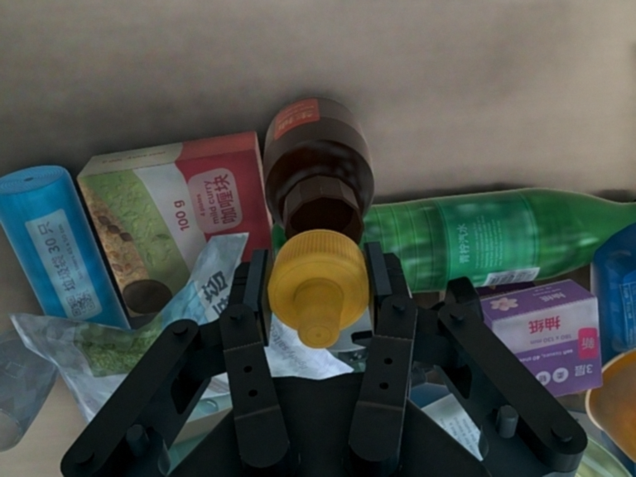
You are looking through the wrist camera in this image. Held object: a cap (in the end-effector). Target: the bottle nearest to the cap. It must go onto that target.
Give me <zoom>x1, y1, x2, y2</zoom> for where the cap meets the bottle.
<zoom>230, 120, 460, 350</zoom>
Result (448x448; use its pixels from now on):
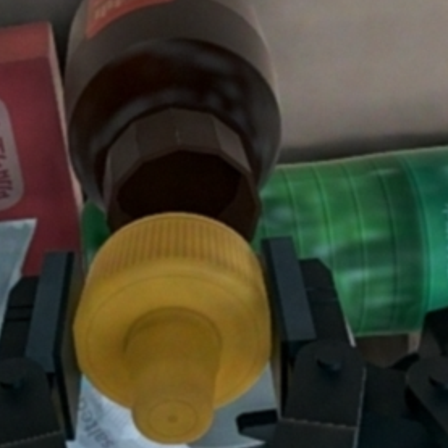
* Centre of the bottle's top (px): (185, 213)
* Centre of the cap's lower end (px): (175, 284)
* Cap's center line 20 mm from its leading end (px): (177, 341)
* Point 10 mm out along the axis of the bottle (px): (190, 237)
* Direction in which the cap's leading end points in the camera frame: [-0.02, -0.53, 0.85]
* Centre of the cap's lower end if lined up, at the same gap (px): (190, 238)
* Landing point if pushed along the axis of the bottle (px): (170, 258)
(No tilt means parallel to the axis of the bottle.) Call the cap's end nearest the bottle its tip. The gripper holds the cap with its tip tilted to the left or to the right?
The tip is tilted to the right.
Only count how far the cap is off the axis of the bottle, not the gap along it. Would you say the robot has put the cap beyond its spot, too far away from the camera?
Yes
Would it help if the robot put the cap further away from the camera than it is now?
No
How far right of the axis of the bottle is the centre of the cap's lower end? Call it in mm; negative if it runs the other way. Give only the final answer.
-5.1
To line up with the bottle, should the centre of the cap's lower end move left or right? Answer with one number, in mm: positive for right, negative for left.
5.1
